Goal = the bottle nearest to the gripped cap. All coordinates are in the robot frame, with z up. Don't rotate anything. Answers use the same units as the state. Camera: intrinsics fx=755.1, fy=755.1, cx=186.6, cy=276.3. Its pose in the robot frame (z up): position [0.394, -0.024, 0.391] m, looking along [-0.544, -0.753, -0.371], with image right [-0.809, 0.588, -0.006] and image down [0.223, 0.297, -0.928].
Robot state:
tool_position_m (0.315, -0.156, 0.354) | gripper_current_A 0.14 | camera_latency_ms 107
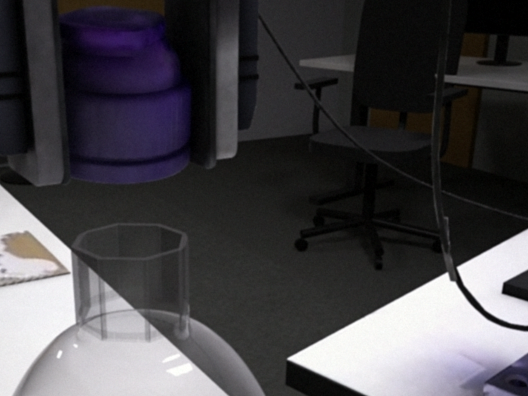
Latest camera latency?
107 ms
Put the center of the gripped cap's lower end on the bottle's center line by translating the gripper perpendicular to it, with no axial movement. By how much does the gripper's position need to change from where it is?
(-0.003, 0.000, 0.000)
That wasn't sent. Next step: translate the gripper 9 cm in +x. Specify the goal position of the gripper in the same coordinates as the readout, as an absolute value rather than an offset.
(0.405, -0.156, 0.354)
